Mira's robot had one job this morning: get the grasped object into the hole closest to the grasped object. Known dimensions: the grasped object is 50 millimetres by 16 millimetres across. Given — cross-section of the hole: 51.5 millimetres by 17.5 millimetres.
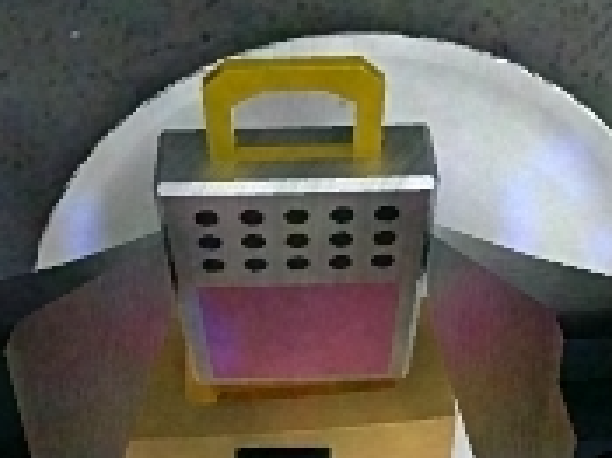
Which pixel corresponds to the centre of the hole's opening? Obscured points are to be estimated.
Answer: (290,364)
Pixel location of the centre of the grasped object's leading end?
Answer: (300,355)
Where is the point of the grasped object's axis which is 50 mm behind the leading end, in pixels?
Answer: (296,224)
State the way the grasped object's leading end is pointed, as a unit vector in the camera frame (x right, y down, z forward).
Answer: [0.01, 0.72, 0.69]
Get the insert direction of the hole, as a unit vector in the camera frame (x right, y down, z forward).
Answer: [0.11, 0.62, 0.77]
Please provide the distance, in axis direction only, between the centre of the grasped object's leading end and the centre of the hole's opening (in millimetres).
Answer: 5 mm
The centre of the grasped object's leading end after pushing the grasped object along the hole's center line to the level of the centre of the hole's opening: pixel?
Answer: (302,363)
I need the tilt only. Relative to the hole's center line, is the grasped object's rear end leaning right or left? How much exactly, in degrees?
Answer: Right, 8°
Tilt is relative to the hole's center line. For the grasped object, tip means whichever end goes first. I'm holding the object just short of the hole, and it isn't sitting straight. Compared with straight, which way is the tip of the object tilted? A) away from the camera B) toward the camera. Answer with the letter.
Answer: B
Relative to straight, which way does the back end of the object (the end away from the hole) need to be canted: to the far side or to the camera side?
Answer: Camera side
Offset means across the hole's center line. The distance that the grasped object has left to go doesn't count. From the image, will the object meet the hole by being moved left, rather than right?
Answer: Yes
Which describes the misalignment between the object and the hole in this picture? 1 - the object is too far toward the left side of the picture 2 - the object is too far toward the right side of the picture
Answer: 2
